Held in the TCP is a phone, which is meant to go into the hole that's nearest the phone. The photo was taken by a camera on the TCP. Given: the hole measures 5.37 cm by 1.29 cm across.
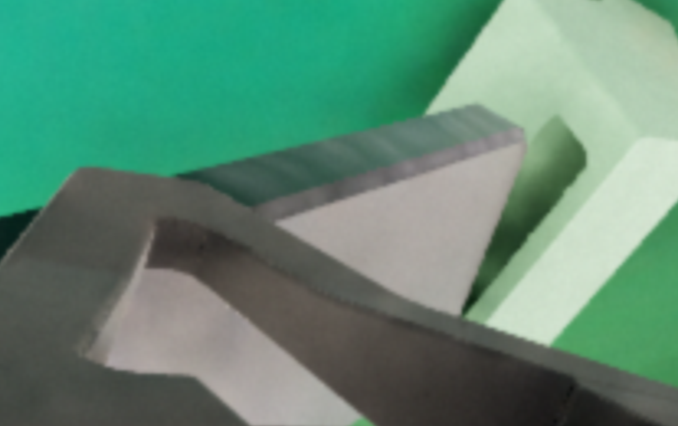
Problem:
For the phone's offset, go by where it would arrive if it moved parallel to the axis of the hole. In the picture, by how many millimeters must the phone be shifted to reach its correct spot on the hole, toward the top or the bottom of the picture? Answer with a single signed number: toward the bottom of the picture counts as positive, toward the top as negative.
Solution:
-1.4 mm
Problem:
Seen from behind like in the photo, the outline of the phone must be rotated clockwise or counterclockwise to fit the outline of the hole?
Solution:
clockwise
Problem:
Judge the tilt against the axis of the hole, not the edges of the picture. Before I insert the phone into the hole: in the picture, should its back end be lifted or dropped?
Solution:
Lifted
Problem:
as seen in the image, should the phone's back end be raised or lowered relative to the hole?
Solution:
it should be raised.
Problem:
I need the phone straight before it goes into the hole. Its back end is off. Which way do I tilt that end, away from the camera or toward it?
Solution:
Away from the camera.
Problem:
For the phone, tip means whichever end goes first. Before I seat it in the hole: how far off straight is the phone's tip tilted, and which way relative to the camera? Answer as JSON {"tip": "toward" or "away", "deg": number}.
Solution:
{"tip": "away", "deg": 14.5}
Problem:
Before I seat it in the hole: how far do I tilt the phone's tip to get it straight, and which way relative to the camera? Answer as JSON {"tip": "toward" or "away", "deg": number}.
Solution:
{"tip": "toward", "deg": 14.5}
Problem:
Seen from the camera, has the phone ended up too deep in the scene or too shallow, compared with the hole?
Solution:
Too shallow
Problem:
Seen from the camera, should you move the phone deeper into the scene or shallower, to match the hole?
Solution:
Deeper
